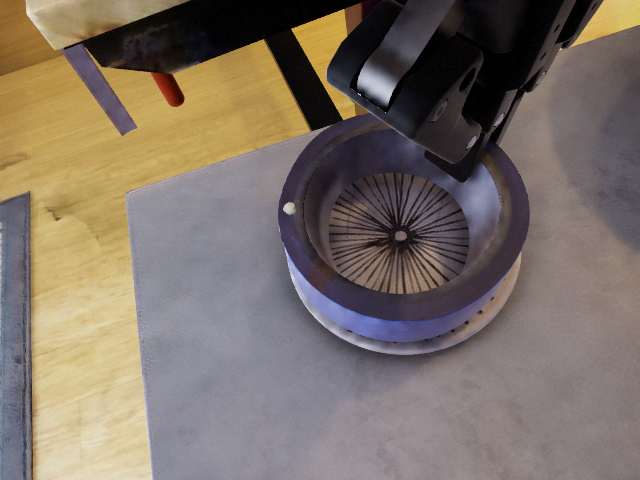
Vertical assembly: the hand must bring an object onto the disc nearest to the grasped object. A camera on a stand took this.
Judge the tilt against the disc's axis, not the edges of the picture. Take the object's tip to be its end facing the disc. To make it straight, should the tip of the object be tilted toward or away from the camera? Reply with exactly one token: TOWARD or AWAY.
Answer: TOWARD
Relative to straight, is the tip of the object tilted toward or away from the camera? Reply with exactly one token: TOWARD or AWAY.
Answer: AWAY
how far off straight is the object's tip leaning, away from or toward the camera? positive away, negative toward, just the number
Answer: +2°
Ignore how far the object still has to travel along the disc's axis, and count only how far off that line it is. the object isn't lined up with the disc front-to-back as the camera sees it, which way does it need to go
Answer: back, away from the camera
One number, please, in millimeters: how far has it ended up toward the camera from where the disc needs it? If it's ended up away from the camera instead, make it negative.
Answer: +1.7 mm
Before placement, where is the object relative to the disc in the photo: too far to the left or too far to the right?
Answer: It's too far to the left.
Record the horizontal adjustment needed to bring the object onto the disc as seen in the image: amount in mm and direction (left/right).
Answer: 2.4 mm right
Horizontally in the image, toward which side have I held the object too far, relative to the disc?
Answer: The left.
